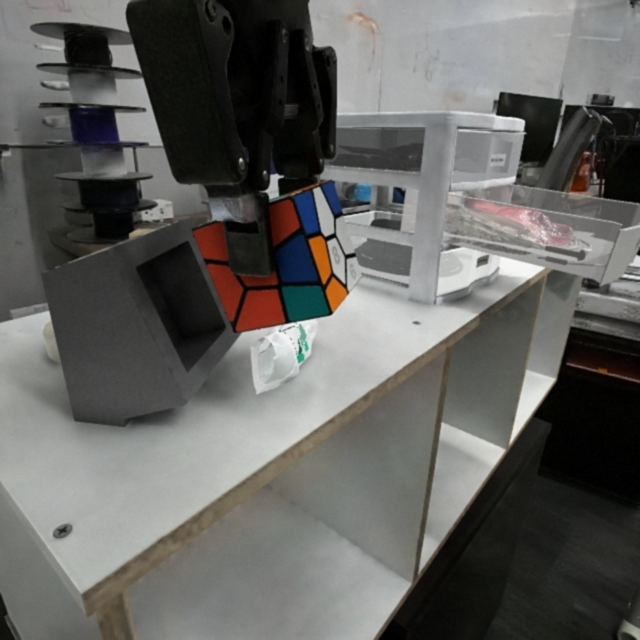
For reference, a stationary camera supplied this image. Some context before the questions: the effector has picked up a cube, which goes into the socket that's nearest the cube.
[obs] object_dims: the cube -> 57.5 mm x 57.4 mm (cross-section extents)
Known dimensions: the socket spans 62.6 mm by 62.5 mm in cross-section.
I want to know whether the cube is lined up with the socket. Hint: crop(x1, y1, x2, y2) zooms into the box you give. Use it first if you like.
crop(90, 60, 470, 440)
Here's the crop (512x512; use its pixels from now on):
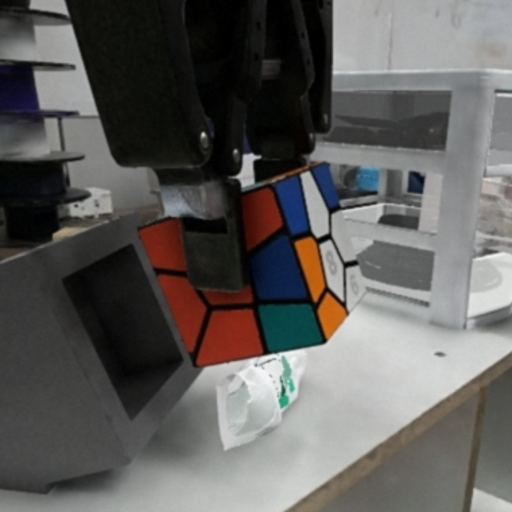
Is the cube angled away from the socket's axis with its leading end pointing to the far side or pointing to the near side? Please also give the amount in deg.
far side, 10°
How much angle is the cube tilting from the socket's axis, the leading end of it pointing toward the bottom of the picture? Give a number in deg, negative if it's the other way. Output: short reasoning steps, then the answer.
Leading end at (201, 279)
50 mm back along its center line: (309, 250)
If it were straight, that would be at (314, 243)
The difference has a component of 5.1 px toward the bottom of the picture
At about 2.63 px/mm, that's 5.1 / 2.63 = 1.9 mm
Its back end leans asin(1.9 / 50) = 2° that way, so its leading end points toward the top of the picture
Answer: -2
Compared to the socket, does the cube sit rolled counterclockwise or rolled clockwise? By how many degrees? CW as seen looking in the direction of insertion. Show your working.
Across its leading end, its midline runs from (175, 211) to (226, 341)
Matched to the socket, that would run from (174, 211) to (227, 341)
So it's rolled about 1° clockwise
Answer: clockwise, 1°
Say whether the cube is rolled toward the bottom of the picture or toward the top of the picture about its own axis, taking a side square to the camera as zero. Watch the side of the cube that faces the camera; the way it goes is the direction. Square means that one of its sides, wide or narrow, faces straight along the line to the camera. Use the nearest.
down
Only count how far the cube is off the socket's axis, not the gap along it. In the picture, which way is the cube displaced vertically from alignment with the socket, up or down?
Up
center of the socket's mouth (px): (131, 326)
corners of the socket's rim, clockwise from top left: (60, 279), (132, 242), (184, 360), (130, 422)
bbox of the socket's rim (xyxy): [60, 242, 184, 422]
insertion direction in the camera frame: [-0.93, 0.25, 0.26]
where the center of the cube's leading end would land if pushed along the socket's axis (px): (120, 304)
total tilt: 11°
